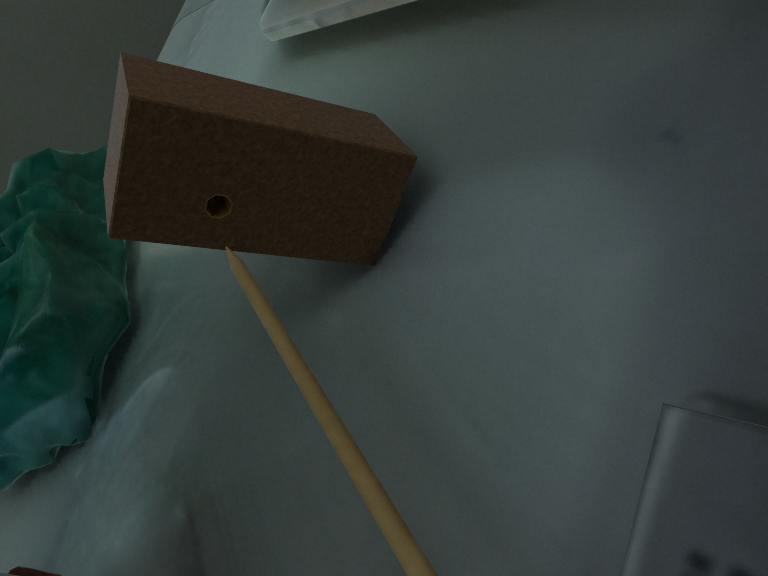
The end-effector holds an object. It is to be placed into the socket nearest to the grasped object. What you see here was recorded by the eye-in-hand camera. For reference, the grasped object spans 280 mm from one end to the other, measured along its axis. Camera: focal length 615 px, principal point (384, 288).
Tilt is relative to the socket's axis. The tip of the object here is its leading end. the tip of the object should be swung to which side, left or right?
right
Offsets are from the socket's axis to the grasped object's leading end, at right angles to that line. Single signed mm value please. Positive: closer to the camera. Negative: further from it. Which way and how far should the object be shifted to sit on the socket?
-3.0
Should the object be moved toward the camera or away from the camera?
away from the camera
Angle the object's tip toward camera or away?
toward
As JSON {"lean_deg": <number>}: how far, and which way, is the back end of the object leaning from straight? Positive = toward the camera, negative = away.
{"lean_deg": 2}
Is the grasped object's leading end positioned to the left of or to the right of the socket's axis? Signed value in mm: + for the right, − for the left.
-2.1
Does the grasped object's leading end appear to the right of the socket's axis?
no
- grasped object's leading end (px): (226, 247)
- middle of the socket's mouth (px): (218, 206)
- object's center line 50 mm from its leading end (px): (281, 339)
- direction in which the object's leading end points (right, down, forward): [-0.46, -0.50, 0.73]
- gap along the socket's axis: 30.6 mm
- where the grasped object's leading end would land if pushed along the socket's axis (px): (210, 201)
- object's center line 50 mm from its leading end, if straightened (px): (263, 352)
